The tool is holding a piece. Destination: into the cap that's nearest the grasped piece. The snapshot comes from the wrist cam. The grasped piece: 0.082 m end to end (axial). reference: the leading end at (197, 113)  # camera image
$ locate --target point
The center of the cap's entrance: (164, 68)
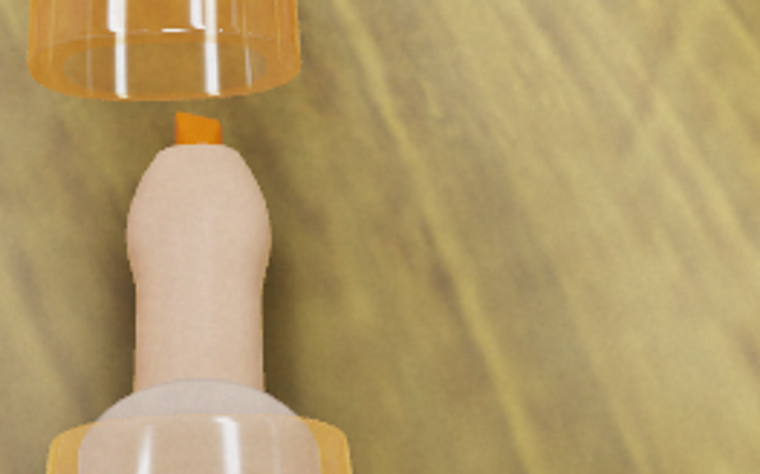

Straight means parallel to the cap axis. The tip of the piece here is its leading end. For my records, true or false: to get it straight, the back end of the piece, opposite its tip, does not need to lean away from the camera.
False
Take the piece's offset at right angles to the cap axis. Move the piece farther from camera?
No
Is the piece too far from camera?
Yes
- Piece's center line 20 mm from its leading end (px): (199, 304)
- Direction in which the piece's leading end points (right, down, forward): [-0.04, -0.90, 0.44]
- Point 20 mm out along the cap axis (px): (168, 276)
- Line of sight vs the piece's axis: 57°
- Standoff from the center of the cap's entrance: 2.8 mm
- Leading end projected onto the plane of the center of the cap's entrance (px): (197, 86)
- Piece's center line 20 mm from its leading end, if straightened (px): (202, 317)
